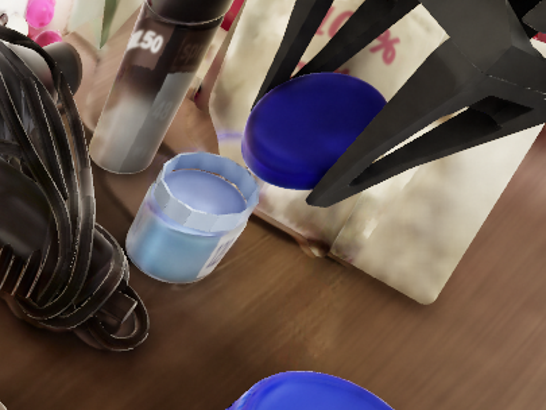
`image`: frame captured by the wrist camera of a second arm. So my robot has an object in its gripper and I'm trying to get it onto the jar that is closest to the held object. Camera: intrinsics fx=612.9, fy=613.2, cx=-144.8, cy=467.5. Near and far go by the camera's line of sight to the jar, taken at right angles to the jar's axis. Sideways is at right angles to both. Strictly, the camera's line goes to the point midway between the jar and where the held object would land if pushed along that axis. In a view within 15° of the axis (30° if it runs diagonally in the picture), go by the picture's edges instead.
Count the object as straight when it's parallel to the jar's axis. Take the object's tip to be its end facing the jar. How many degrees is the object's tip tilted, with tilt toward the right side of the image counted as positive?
11°
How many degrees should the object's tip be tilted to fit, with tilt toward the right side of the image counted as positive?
-11°
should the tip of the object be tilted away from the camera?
no
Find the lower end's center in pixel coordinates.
[308, 142]
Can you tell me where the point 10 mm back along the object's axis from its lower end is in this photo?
[315, 126]
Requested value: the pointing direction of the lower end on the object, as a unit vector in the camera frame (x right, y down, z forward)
[0.33, 0.30, 0.90]
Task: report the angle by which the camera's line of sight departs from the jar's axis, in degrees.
57°
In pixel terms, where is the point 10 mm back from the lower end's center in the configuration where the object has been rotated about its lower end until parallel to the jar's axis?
[322, 123]
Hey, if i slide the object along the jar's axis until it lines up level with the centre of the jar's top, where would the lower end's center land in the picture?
[265, 202]
